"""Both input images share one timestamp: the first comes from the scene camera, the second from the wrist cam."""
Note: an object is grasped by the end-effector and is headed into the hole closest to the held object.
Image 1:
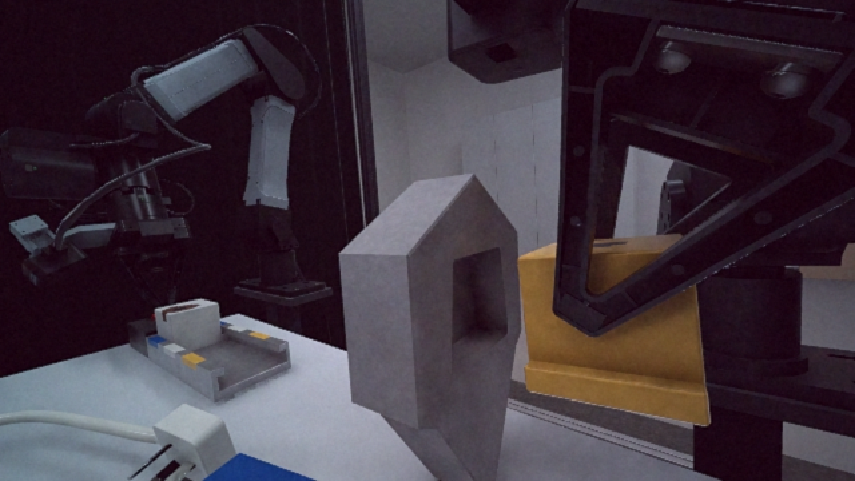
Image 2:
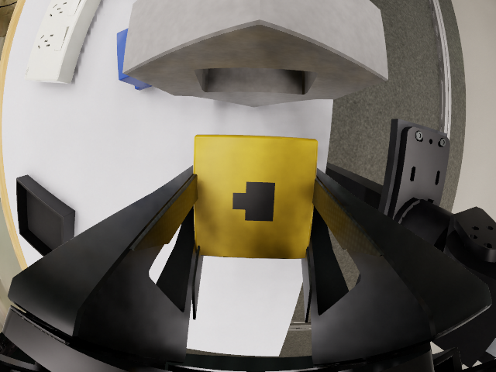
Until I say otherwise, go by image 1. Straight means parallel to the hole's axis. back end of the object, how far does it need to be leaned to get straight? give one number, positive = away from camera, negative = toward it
+2.0°

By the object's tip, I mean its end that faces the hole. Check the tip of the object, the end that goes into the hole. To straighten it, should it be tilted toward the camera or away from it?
Toward the camera

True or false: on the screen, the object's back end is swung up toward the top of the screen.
True

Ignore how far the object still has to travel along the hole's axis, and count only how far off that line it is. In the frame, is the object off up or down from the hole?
up
